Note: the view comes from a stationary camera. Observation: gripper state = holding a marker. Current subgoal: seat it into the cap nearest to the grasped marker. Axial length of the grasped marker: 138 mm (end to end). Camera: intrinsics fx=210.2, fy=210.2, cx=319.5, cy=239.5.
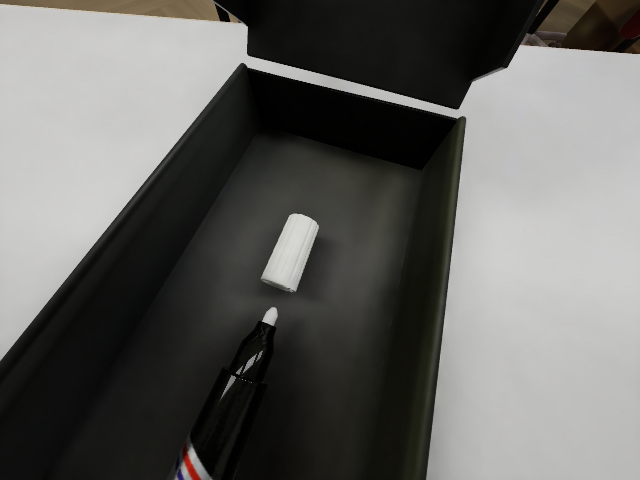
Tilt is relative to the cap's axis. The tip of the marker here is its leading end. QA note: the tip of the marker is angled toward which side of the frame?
Right
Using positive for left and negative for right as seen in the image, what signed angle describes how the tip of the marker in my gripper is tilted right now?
-2°
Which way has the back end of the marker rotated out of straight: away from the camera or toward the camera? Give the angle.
Toward the camera, 9°
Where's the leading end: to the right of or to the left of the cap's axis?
right
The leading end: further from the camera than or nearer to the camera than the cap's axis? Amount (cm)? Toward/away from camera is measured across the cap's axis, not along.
Unclear from this view: probably between 0.50 cm nearer and 1.00 cm further. I'd look again from closer, or from another side.
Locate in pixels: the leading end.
[274, 307]
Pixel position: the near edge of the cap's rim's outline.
[278, 284]
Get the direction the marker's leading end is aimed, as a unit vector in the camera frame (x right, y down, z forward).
[0.31, -0.81, 0.50]
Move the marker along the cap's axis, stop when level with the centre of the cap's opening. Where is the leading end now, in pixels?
[282, 287]
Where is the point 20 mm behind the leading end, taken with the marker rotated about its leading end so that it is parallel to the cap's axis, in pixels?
[250, 369]
